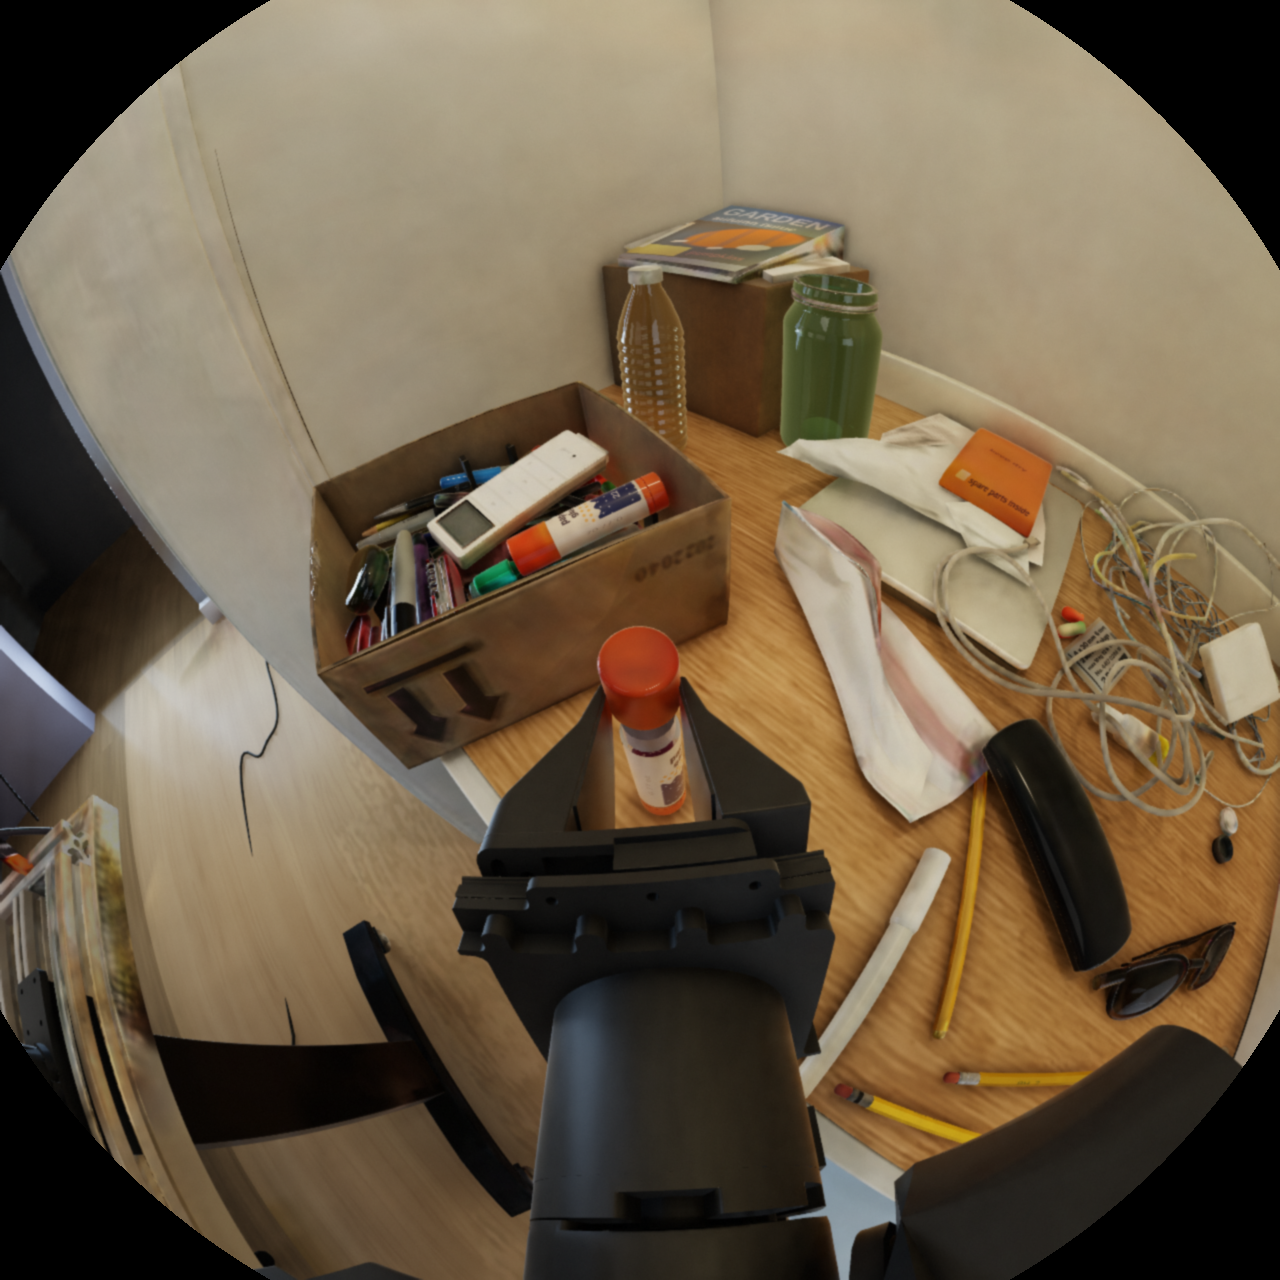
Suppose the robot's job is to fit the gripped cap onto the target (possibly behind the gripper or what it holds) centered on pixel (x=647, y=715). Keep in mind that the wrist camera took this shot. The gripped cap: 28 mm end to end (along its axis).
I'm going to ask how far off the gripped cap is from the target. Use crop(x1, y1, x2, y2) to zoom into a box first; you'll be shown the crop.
crop(560, 590, 750, 780)
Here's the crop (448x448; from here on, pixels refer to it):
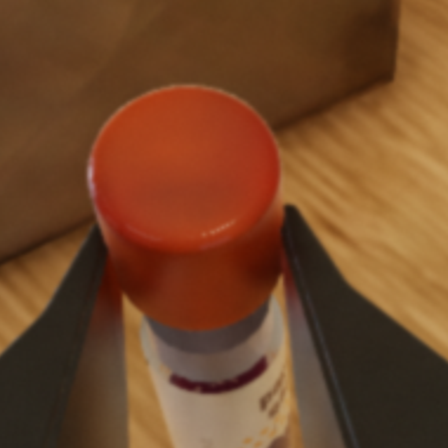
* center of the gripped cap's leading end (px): (198, 251)
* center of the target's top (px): (206, 296)
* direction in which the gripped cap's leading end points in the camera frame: [0.06, 0.53, 0.84]
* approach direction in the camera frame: [0.09, 0.61, 0.79]
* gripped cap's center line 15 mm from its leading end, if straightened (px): (190, 197)
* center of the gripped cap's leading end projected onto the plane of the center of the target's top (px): (207, 307)
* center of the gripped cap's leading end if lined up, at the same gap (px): (197, 239)
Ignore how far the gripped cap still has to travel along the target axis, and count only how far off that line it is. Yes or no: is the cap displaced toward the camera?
Yes
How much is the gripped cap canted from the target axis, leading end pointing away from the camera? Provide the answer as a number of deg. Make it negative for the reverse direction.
+6
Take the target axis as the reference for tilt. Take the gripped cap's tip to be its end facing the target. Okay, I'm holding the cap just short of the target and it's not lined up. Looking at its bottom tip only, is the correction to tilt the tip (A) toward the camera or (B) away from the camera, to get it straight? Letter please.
A
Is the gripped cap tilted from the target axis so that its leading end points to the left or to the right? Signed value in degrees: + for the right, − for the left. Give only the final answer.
-1
